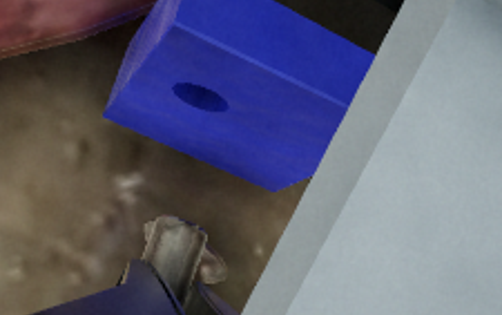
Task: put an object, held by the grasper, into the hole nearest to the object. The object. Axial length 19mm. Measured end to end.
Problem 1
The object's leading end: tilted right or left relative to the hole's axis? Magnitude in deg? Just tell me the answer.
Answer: right, 1°

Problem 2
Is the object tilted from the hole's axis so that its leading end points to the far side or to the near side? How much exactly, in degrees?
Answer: 0°

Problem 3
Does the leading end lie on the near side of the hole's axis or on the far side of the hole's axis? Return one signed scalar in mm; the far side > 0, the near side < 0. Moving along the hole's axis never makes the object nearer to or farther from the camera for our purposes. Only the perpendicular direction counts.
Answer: -9.5

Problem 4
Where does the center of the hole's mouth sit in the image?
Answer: (200,98)

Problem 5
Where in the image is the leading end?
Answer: (183,225)

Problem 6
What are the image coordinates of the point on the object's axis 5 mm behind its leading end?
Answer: (174,250)

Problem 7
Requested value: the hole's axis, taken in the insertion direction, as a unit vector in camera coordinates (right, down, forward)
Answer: [0.32, -0.94, 0.15]

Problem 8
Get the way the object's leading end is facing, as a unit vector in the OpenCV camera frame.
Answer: [0.32, -0.93, 0.16]

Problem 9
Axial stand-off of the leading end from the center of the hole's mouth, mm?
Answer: 27.6 mm

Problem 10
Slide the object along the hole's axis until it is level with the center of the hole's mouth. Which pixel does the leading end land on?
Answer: (230,89)

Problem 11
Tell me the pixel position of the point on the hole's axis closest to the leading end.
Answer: (155,226)
